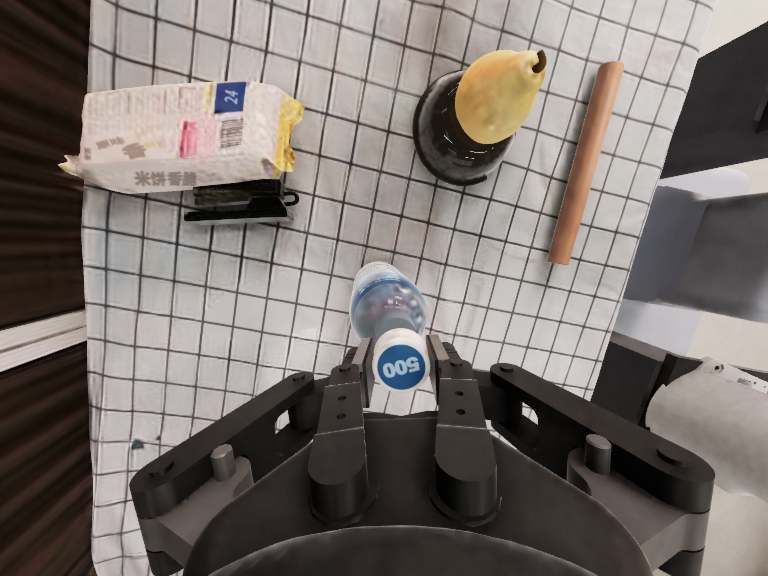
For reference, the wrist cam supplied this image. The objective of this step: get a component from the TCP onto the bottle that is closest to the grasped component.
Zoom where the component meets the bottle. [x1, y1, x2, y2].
[340, 300, 440, 400]
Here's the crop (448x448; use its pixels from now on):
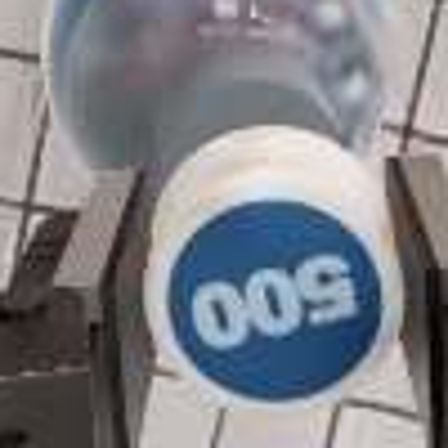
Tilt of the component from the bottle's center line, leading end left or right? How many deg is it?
Right, 6 degrees
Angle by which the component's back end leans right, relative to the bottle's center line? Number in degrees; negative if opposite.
-6
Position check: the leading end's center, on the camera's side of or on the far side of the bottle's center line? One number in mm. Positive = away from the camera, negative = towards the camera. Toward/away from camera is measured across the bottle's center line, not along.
5
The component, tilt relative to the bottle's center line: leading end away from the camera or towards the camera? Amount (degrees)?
Away, 4 degrees
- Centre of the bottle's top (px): (254, 165)
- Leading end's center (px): (271, 242)
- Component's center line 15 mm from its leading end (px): (273, 293)
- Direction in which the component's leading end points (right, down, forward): [0.05, -0.16, 0.99]
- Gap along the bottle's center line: 14 mm
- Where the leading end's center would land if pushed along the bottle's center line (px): (257, 199)
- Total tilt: 7 degrees
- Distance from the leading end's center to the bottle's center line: 5 mm
